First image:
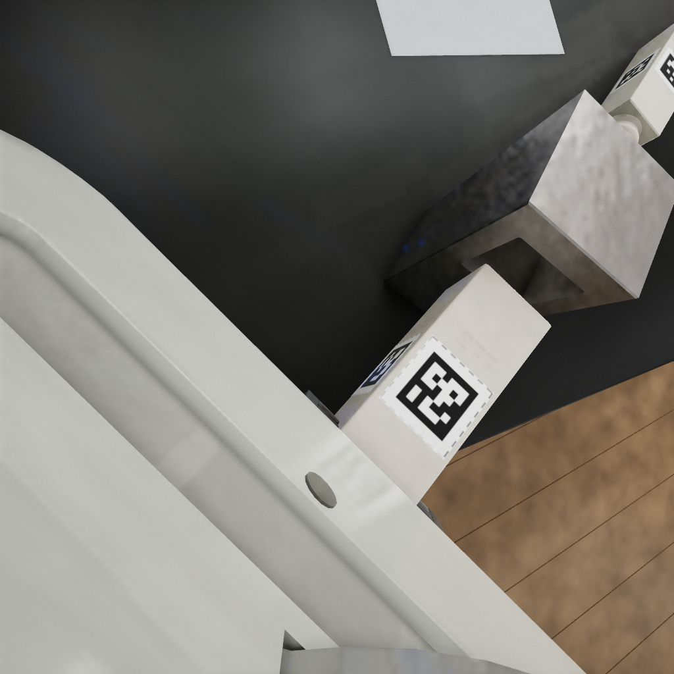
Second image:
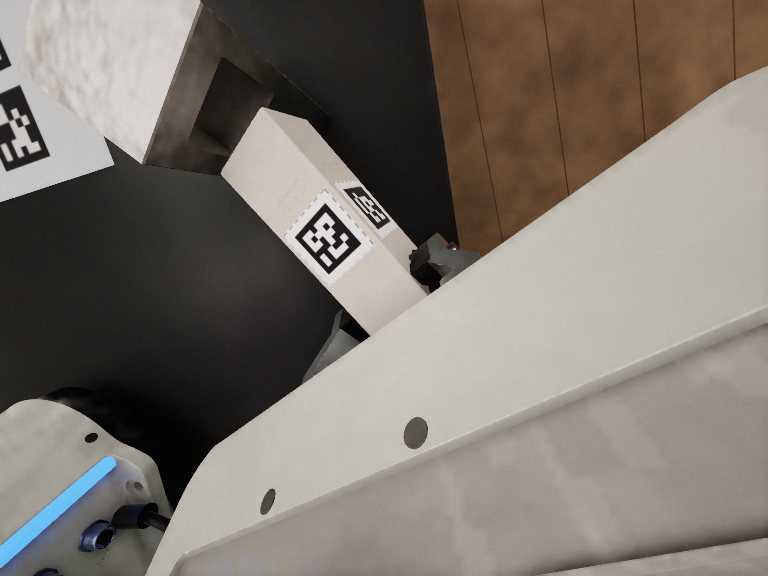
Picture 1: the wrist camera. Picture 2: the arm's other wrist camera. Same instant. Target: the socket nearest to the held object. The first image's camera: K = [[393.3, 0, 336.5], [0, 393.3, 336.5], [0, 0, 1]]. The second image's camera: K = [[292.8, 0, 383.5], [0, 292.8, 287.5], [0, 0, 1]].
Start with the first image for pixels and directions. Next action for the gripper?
Swing the held object's back end 11° right and 5° away from the camera, pivoting on its leading end. Turn it 9° clockwise, as seen from its back end. Shift the held object 3 mm right and 2 mm toward the camera. Then push it straight in.
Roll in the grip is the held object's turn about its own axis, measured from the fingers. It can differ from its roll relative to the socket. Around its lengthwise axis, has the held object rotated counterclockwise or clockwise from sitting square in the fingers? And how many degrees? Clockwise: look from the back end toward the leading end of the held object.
Counterclockwise, 1°
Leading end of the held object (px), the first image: (494, 305)
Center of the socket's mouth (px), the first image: (517, 276)
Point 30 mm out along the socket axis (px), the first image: (486, 342)
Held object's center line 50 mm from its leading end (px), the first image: (413, 403)
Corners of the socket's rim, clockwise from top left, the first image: (460, 263), (519, 236), (585, 292), (516, 308)
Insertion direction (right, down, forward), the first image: [0.50, -0.83, 0.25]
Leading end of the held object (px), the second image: (265, 144)
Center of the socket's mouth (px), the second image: (233, 117)
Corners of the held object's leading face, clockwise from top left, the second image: (260, 105), (306, 118), (268, 172), (218, 173)
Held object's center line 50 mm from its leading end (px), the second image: (347, 237)
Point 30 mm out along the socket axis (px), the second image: (294, 163)
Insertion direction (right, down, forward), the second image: [-0.80, -0.60, -0.01]
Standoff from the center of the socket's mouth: 14 mm
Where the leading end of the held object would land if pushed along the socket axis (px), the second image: (237, 123)
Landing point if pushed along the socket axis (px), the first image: (508, 276)
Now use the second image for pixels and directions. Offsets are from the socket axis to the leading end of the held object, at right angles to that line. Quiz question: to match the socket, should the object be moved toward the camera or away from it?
Toward it
